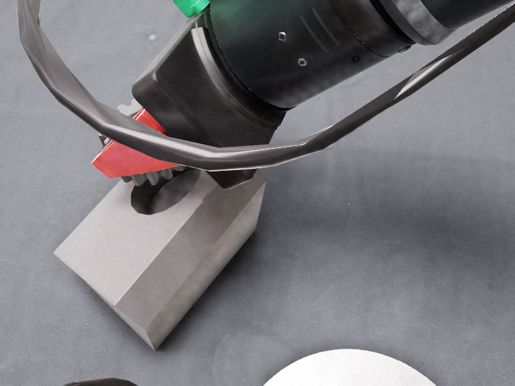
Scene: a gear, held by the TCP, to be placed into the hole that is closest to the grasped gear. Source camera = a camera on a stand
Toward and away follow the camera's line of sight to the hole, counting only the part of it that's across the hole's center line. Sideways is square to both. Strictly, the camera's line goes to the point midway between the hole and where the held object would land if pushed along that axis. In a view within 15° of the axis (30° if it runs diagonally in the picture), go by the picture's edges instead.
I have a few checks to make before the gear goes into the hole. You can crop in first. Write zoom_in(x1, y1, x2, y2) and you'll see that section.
zoom_in(50, 120, 220, 290)
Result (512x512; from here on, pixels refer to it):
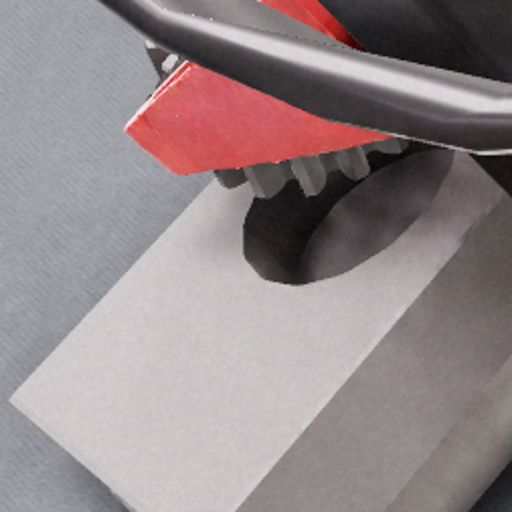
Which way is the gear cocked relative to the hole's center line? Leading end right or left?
left
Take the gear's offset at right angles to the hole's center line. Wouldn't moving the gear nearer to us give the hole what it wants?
Yes
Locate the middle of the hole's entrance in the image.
(347, 184)
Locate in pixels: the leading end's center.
(320, 117)
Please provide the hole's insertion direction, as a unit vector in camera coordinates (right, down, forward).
[0.44, 0.62, 0.65]
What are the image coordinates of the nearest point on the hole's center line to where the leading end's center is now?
(324, 157)
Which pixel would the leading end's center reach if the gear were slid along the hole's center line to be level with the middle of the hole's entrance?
(342, 143)
